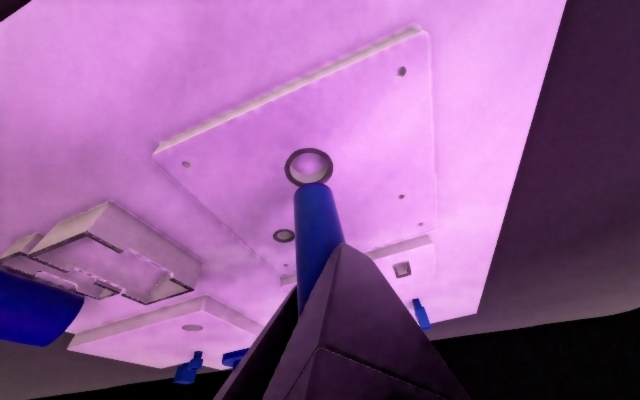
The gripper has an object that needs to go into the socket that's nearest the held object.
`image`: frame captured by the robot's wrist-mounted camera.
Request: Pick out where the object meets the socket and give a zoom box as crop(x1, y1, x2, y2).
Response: crop(200, 110, 390, 300)
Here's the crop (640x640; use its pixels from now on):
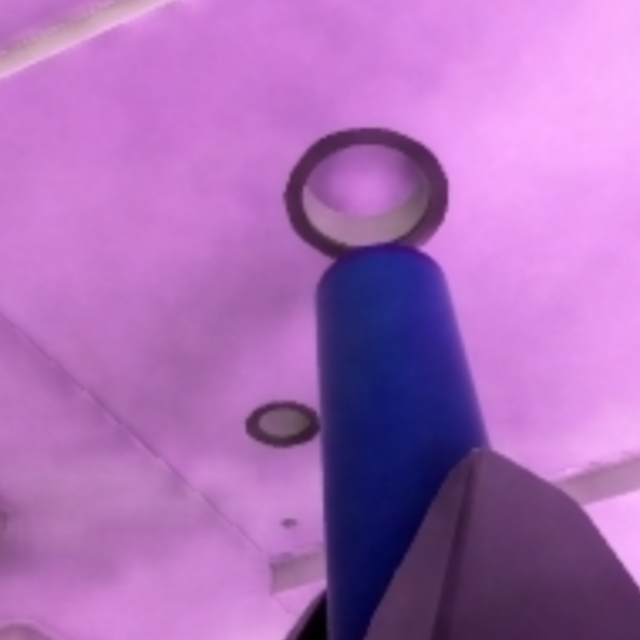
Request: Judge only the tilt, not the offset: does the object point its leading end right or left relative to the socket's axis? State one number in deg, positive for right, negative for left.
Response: -1
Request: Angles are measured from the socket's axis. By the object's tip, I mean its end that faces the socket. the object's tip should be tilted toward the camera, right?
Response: yes
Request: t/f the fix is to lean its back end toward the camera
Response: false
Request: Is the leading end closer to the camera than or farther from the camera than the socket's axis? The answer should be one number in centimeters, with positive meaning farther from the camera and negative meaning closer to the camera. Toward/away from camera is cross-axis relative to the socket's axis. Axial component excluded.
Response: 0.2
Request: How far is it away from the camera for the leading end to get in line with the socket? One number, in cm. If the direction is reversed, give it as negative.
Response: -0.2
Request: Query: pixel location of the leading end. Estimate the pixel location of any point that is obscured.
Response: (382, 296)
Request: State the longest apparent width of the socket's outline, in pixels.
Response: 128 px
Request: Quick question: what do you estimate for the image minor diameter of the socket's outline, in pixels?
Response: 103 px
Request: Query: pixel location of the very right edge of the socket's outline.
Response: (430, 193)
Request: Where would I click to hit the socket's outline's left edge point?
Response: (302, 207)
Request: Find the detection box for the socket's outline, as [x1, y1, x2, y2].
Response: [302, 145, 430, 249]
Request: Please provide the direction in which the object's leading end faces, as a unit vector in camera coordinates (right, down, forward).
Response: [-0.12, -0.62, 0.77]
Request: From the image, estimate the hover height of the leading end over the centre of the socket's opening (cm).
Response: 1.7 cm
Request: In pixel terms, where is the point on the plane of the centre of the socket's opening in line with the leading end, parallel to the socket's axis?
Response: (372, 211)
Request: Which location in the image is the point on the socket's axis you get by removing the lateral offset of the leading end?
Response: (375, 285)
